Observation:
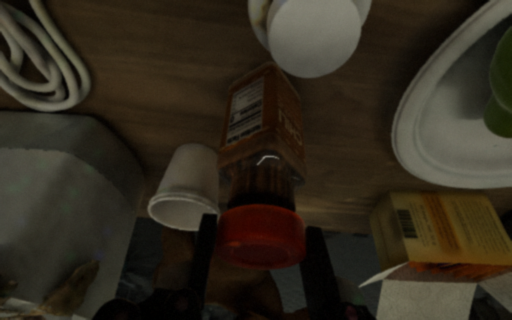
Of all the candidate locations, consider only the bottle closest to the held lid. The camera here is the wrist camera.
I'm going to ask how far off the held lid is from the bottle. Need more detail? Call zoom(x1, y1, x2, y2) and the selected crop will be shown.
zoom(200, 170, 320, 290)
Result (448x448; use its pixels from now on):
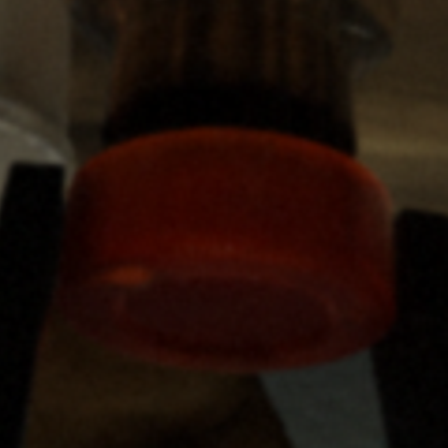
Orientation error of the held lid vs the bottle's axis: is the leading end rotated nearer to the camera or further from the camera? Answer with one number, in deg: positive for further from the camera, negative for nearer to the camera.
0.5
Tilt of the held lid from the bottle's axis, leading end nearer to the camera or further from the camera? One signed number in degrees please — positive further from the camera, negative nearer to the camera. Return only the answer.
0.5
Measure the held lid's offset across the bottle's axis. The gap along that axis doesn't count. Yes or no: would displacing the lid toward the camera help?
No
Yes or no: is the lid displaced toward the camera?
Yes
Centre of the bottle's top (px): (228, 148)
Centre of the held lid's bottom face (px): (228, 209)
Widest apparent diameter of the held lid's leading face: 324 px
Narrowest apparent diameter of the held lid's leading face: 145 px
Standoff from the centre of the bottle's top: 10.3 mm
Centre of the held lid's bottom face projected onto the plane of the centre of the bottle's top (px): (230, 142)
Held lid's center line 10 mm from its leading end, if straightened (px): (226, 280)
